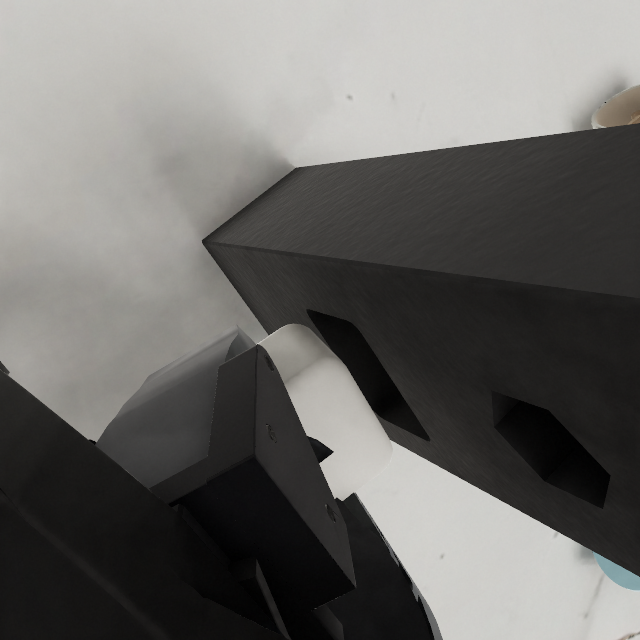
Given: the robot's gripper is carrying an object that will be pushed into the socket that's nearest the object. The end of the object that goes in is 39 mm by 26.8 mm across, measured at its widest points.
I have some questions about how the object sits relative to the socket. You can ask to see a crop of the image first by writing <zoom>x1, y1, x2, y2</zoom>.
<zoom>240, 250, 510, 520</zoom>
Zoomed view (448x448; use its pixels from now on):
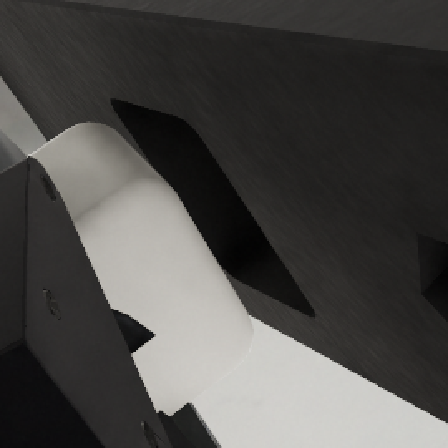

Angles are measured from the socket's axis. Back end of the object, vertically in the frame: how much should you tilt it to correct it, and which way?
7°, down

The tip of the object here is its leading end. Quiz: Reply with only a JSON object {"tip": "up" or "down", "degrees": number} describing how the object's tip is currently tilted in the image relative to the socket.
{"tip": "down", "degrees": 7}

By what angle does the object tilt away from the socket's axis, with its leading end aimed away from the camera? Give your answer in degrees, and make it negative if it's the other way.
-8

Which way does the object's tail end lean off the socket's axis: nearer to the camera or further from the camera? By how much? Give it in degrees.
Further, 8°
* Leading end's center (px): [184, 224]
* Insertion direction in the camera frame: [0.73, -0.63, 0.27]

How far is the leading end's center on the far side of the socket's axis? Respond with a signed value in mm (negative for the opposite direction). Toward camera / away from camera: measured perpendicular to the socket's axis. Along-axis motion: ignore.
-0.6
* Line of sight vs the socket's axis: 75°
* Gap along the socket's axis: 5.2 mm

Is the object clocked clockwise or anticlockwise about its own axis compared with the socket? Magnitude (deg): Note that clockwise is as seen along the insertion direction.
Clockwise, 8°

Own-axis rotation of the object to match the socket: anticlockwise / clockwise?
Anticlockwise

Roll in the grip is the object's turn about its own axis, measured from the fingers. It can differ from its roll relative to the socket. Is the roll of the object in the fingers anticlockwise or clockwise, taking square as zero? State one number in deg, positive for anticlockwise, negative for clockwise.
-7
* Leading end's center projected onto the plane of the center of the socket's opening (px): [208, 202]
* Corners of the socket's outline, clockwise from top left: [104, 95], [189, 120], [322, 323], [227, 274]
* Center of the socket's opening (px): [210, 206]
